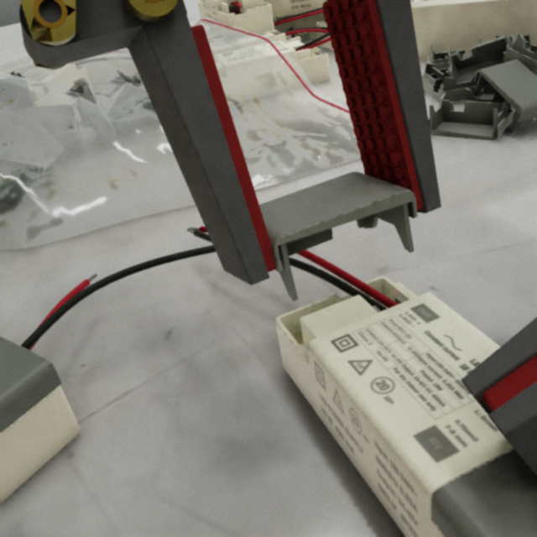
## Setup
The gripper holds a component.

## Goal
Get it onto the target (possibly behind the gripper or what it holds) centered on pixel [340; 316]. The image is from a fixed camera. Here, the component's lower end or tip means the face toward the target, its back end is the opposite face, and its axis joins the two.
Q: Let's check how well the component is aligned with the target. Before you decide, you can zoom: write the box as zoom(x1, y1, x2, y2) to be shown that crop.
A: zoom(240, 180, 470, 410)
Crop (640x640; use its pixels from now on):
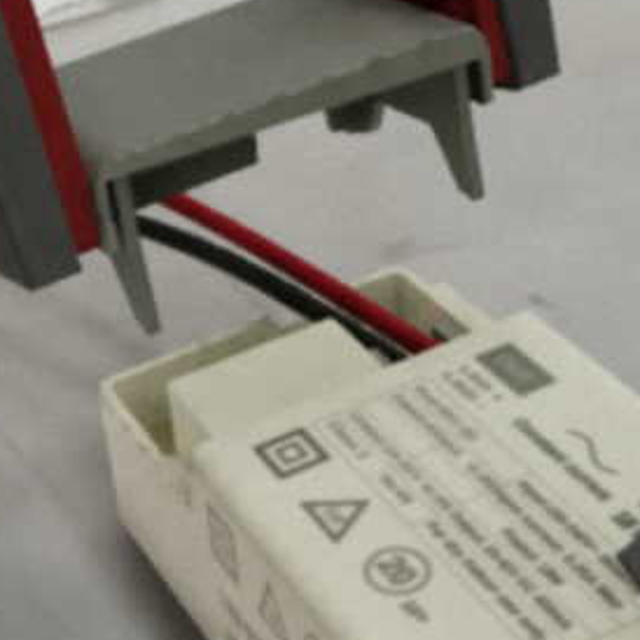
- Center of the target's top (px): (279, 379)
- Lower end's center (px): (261, 226)
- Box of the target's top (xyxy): [161, 314, 399, 450]
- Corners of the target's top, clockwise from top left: (161, 381), (332, 314), (399, 376), (220, 450)
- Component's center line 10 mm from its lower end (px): (245, 131)
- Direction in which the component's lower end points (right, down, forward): [0.20, 0.88, 0.43]
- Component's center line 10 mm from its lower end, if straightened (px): (252, 135)
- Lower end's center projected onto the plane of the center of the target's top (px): (277, 376)
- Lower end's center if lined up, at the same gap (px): (263, 228)

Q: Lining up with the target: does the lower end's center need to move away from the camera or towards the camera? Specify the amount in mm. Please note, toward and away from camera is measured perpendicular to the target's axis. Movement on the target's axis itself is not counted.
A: 0 mm

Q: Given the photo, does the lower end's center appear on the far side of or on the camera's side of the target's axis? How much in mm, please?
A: 0 mm

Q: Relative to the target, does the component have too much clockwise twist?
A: No.

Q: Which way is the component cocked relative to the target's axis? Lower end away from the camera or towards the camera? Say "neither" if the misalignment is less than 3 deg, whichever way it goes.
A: Towards

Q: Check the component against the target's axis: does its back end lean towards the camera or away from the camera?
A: Away

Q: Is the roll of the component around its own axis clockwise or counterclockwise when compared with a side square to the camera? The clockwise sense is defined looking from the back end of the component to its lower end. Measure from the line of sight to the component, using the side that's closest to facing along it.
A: Counterclockwise

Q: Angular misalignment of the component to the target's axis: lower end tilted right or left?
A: Right

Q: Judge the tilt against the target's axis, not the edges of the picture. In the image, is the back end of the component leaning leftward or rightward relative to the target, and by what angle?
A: Leftward, 3.5°
